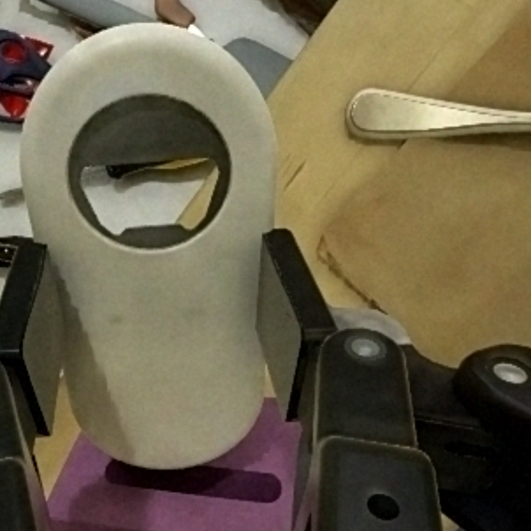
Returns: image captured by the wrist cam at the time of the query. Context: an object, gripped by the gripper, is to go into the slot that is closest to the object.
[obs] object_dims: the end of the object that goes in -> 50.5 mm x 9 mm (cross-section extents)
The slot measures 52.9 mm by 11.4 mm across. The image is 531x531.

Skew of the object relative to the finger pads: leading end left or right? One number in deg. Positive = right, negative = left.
1
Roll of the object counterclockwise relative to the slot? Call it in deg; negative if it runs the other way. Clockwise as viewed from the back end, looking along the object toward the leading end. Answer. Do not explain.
14
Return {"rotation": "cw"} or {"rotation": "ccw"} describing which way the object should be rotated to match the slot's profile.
{"rotation": "cw"}
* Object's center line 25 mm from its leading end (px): (166, 395)
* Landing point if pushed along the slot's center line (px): (173, 479)
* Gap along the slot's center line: 6.7 mm
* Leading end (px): (172, 464)
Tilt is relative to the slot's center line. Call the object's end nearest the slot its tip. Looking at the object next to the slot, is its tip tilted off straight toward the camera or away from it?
Its tip is tilted off toward the camera.
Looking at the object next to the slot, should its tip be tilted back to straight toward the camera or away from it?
Its tip should be tilted back away from the camera.
